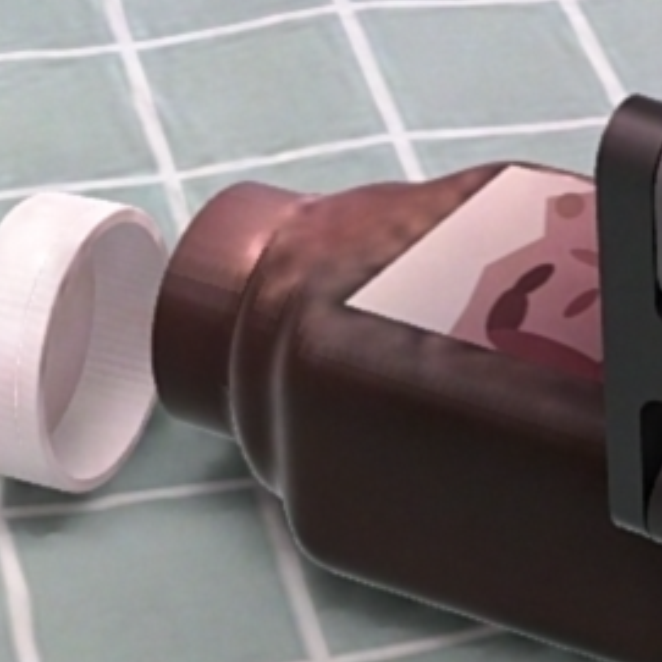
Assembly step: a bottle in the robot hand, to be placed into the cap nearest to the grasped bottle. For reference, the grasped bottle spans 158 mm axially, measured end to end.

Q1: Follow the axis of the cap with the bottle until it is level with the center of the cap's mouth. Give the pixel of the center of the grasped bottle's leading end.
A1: [152, 287]
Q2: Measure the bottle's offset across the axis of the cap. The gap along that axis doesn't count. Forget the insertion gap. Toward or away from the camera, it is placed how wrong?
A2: Too far away from the camera
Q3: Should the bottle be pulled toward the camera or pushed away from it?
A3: pulled
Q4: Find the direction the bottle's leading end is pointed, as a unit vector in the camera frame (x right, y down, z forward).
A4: [-0.83, -0.29, 0.48]
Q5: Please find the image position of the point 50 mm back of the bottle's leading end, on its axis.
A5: [528, 395]
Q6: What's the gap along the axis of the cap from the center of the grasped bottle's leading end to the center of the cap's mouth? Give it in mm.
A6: 11.2 mm
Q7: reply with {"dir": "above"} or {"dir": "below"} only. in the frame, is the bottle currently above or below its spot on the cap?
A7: {"dir": "above"}
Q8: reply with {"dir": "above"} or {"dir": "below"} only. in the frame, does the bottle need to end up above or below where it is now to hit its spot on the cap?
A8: {"dir": "below"}
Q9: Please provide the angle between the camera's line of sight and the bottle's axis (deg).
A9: 60 degrees
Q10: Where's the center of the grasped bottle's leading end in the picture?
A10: [223, 303]
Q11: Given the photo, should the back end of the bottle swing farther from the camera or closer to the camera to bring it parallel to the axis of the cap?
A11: Farther
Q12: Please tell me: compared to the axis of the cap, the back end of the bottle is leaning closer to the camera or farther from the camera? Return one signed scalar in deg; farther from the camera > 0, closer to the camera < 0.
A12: -6
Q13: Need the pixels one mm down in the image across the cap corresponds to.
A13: 7.2
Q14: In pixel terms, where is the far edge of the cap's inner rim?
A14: [161, 361]
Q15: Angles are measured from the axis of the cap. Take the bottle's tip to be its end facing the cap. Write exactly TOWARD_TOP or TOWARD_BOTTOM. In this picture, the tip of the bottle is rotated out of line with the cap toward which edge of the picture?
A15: TOWARD_TOP
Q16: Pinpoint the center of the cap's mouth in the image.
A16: [106, 350]
